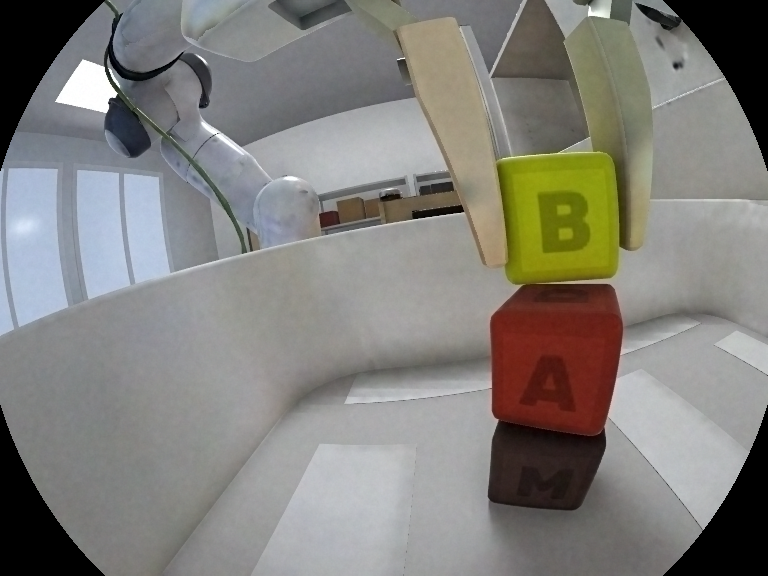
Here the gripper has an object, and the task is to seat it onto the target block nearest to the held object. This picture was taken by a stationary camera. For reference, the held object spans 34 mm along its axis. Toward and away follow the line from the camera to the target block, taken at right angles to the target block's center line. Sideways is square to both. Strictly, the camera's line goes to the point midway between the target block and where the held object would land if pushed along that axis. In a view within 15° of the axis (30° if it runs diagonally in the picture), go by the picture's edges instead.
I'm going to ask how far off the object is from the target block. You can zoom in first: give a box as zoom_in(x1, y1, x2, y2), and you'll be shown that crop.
zoom_in(470, 160, 730, 420)
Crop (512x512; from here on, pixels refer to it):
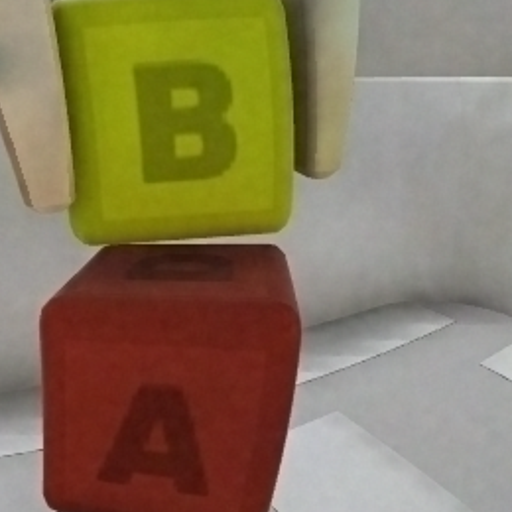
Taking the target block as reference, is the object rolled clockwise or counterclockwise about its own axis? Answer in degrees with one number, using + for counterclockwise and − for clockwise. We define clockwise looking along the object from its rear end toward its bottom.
19
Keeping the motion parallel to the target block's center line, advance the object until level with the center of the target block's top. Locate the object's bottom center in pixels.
[168, 242]
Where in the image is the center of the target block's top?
[180, 266]
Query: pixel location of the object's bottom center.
[166, 210]
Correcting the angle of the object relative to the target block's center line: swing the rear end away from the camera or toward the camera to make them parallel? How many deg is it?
7° away
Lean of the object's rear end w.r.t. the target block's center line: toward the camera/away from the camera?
toward
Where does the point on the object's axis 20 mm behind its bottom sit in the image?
[158, 87]
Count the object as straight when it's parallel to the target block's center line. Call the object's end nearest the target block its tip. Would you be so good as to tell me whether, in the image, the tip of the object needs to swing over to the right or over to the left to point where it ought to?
It needs to swing 3° over to the right.
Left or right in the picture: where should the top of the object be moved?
Left
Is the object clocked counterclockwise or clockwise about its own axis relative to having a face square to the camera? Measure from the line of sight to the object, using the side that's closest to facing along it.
counterclockwise
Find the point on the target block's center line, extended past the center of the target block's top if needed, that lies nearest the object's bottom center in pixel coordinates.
[178, 228]
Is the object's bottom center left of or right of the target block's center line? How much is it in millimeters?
2 mm left
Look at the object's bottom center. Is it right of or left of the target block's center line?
left
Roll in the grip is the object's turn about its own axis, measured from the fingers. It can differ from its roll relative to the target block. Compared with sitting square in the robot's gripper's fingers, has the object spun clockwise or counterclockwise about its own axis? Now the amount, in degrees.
8° clockwise
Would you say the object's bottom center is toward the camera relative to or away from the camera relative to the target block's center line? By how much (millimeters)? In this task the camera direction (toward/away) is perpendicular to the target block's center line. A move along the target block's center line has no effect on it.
15 mm away
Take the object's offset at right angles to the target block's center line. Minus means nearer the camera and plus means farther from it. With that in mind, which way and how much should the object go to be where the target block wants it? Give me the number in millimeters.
-15 mm
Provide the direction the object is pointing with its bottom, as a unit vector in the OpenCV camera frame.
[0.20, 0.93, 0.30]
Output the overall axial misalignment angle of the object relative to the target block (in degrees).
8
